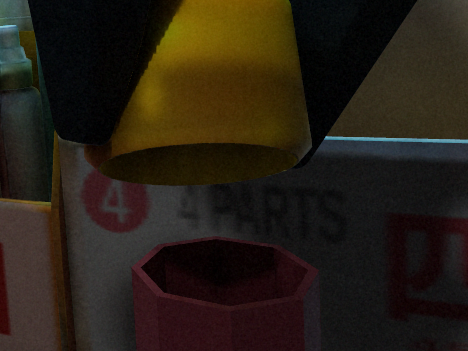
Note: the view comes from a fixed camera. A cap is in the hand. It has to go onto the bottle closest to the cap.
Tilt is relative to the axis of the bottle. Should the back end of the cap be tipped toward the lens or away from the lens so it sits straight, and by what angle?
Toward the lens, 28°
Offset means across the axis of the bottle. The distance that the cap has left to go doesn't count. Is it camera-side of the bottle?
Yes.
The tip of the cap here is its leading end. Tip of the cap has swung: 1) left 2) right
2
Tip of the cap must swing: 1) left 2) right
1
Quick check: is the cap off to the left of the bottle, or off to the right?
It's off to the left.
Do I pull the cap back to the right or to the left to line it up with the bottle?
right
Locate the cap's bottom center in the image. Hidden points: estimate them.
(194, 167)
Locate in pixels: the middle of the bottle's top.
(222, 268)
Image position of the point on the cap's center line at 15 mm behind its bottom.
(186, 76)
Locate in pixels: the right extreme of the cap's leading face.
(309, 161)
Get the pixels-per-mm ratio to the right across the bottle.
6.5
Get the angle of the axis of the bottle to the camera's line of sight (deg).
67
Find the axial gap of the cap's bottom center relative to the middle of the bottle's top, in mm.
18
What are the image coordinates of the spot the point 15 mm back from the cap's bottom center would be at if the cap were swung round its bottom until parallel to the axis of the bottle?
(190, 71)
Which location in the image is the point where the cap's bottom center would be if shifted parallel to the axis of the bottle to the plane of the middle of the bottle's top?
(200, 275)
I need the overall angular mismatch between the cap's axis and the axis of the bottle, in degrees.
28
